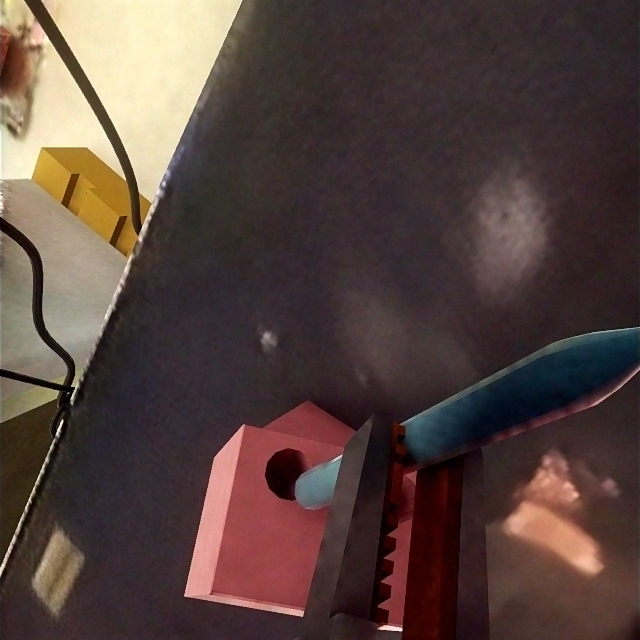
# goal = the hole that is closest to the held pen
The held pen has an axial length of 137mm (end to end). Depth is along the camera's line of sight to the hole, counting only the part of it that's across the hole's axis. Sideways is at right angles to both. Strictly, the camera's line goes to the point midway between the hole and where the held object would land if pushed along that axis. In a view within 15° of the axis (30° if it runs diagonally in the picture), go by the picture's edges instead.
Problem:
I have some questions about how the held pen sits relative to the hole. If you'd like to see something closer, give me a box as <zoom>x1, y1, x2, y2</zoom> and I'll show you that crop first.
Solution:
<zoom>250, 400, 400, 550</zoom>
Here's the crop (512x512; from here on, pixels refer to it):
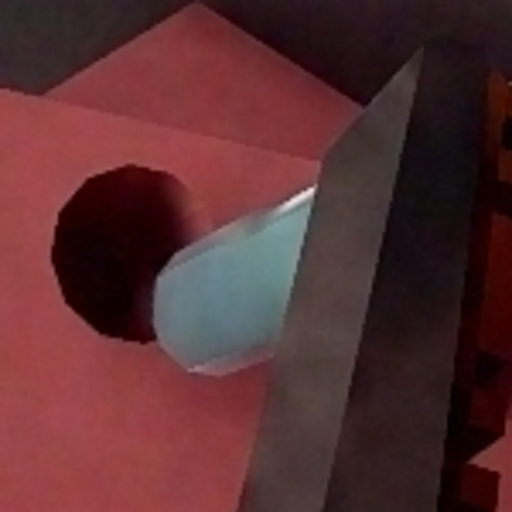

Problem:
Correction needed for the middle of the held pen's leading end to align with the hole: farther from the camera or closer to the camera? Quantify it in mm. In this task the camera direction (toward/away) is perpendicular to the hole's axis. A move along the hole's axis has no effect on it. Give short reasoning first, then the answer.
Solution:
Leading end at (207, 310), hole at (137, 252)
Gap along the axis ≈ 6.8 mm
Pushed straight in, it lands at (185, 322)
Its miss has a component of 10.2 px farther from the camera
Scale that way ≈ 10.91 px/mm
Offset = 10.2 / 10.91 = 0.9 mm
Answer: 0.9 mm closer

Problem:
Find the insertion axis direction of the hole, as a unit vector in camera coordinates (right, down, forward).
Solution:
[-0.30, 0.37, 0.88]

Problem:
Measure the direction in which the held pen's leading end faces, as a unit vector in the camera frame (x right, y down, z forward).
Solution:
[-0.31, 0.35, 0.88]

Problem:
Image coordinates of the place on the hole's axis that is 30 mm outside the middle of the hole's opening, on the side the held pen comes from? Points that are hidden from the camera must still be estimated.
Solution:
(239, 187)

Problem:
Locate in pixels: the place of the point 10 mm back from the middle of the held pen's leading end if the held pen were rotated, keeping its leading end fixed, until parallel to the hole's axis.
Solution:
(243, 293)
